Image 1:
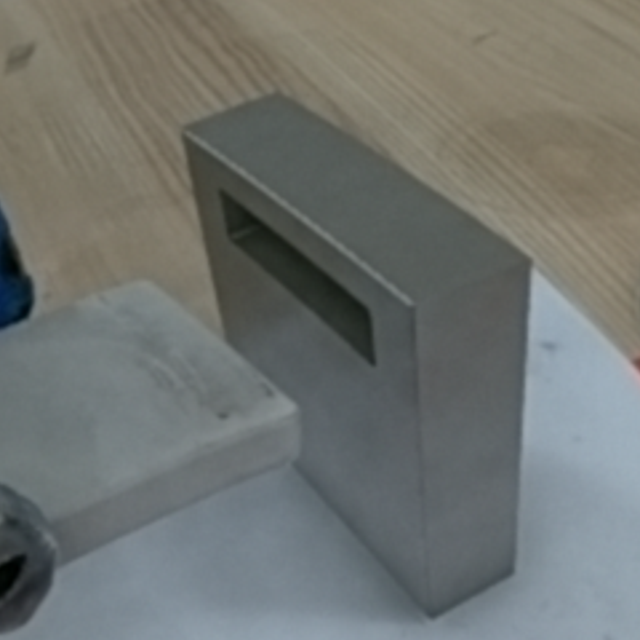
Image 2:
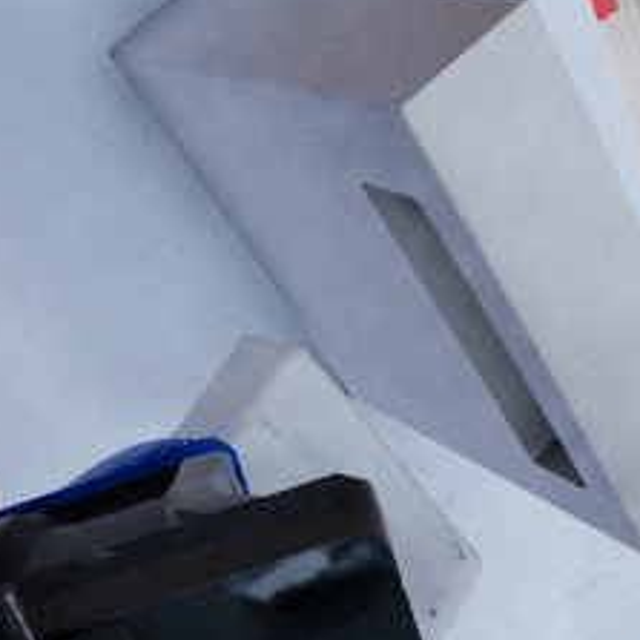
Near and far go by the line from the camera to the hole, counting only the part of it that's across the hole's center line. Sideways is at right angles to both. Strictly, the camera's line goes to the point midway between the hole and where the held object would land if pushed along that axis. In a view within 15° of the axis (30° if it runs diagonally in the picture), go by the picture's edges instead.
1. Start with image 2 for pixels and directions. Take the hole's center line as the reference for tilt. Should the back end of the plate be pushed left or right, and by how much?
Left, 11°
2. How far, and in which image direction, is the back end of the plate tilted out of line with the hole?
11° to the right
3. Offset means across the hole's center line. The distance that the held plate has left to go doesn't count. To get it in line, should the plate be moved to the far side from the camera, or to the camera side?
To the camera side, 11.4 mm.
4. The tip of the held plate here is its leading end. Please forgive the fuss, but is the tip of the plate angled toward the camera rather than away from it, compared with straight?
No
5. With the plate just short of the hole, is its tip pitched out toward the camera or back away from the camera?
Back away from the camera
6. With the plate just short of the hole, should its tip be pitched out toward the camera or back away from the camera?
Out toward the camera
